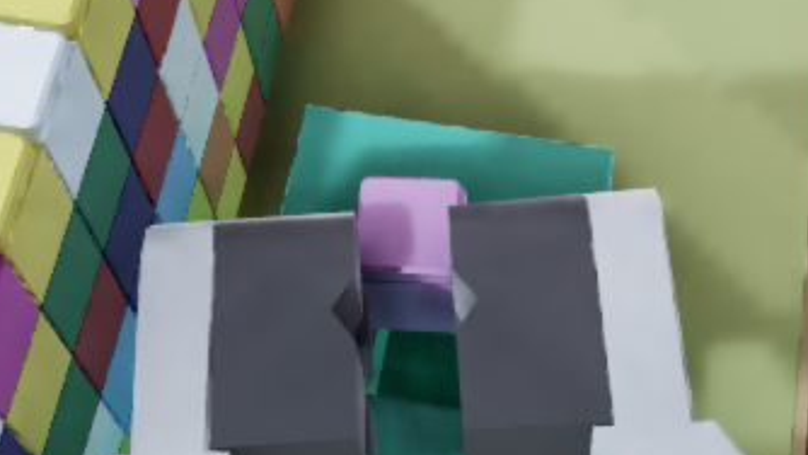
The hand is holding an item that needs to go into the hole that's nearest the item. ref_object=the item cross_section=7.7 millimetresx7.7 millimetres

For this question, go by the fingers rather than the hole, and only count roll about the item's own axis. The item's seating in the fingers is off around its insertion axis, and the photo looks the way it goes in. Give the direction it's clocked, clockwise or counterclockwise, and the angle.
clockwise, 7°
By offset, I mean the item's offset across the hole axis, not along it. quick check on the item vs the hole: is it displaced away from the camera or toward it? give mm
away from the camera, 3.0 mm
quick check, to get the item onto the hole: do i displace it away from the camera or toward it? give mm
toward the camera, 3.0 mm
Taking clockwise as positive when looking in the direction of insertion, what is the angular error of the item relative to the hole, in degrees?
-7°
